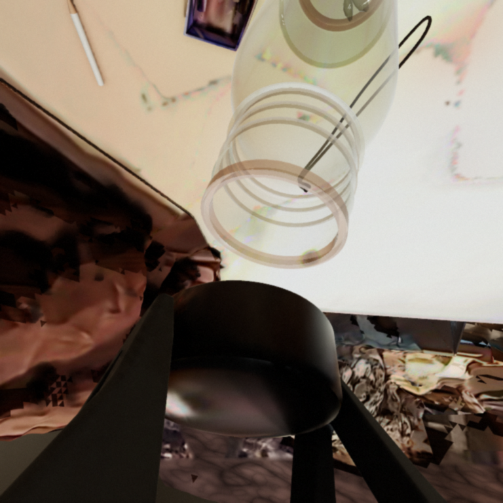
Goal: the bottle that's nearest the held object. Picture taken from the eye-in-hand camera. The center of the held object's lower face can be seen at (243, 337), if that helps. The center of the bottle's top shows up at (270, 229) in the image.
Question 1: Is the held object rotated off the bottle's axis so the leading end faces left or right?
left
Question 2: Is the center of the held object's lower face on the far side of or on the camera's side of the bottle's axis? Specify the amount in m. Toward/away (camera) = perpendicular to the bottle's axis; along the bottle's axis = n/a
0.0170 m to the far side
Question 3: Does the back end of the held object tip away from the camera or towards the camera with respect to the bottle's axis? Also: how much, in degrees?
14° towards
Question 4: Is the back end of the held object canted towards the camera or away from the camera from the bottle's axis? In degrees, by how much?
14° towards
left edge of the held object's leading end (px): (156, 323)
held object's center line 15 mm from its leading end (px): (238, 386)
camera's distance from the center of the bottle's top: 9.7 cm
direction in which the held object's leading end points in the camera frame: [0.07, -0.68, 0.73]
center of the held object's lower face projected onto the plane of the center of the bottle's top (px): (265, 258)
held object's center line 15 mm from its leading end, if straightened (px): (229, 388)
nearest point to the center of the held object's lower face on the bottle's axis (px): (245, 316)
